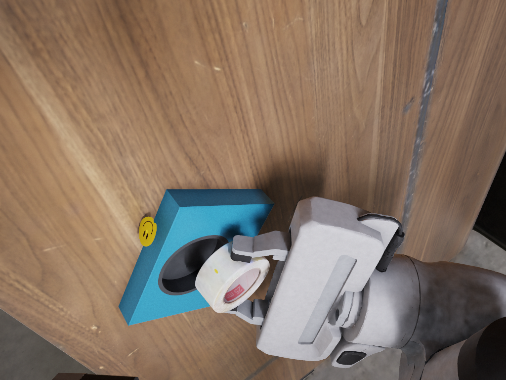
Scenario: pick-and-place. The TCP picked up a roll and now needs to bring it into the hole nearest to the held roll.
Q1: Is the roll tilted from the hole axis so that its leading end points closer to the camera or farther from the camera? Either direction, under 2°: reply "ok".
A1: Closer
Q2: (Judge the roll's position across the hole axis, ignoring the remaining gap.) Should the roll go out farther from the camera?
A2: No
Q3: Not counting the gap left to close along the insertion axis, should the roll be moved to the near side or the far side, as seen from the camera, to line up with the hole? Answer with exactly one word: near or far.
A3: near
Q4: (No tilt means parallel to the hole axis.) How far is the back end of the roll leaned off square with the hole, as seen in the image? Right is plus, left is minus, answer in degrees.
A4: 4°
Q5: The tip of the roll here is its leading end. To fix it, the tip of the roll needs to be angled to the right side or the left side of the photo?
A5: It needs to be angled to the right side.
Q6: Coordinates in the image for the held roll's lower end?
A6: [223, 265]
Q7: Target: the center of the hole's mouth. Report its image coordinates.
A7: [195, 266]
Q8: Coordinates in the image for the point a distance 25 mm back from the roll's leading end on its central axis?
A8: [239, 283]
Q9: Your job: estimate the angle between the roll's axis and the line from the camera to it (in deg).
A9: 66°
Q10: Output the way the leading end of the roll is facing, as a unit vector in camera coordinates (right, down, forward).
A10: [-0.64, -0.60, 0.48]
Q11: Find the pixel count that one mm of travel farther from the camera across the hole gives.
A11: 0.6
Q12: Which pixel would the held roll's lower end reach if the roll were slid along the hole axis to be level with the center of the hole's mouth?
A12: [217, 257]
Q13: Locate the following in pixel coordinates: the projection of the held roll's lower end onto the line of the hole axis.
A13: [201, 275]
